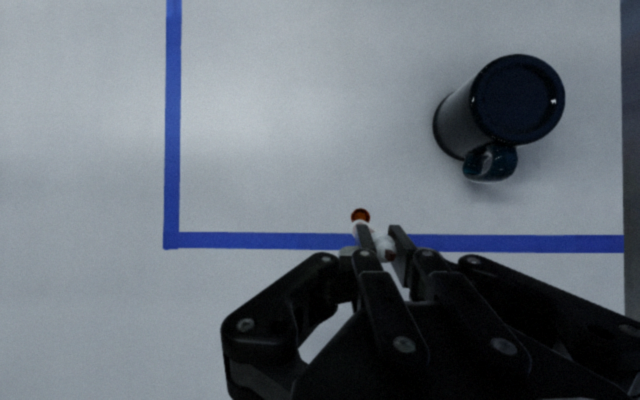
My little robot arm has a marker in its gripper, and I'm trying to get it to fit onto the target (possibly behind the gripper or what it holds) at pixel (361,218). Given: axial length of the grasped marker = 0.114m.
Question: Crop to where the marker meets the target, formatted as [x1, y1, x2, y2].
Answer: [310, 190, 410, 290]
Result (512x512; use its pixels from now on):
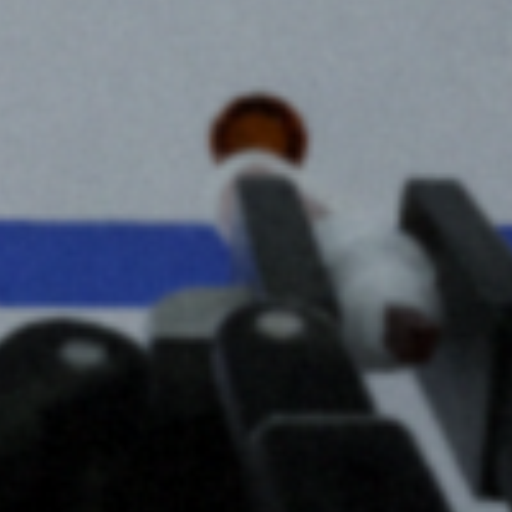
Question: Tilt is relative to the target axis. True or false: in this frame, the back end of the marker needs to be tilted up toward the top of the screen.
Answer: True
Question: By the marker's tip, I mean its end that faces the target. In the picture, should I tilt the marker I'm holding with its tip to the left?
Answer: No
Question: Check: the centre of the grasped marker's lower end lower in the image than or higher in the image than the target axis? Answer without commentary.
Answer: lower
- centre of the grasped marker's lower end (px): (254, 198)
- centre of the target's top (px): (261, 143)
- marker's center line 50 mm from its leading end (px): (304, 243)
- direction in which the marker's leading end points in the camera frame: [0.01, -0.02, 1.00]
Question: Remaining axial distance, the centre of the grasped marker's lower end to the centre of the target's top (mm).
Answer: Can't tell exactly when looking along the axis: about 0 to 9 mm. A look from the side would settle it.
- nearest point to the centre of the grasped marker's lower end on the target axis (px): (264, 144)
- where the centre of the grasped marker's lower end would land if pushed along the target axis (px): (252, 196)
